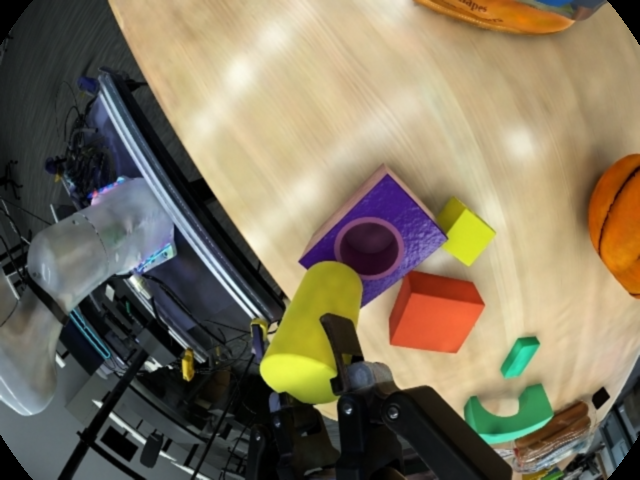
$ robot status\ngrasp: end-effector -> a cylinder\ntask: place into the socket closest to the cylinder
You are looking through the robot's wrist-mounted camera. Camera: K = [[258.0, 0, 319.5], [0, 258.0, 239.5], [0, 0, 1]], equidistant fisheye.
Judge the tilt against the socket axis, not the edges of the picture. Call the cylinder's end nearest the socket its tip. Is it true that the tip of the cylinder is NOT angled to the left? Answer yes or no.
yes

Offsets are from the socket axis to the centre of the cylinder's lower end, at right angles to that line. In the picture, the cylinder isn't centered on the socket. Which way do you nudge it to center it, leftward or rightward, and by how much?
Rightward, 20.5 mm

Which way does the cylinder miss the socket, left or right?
left

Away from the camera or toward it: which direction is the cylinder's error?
Away from the camera.

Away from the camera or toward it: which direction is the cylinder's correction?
Toward the camera.
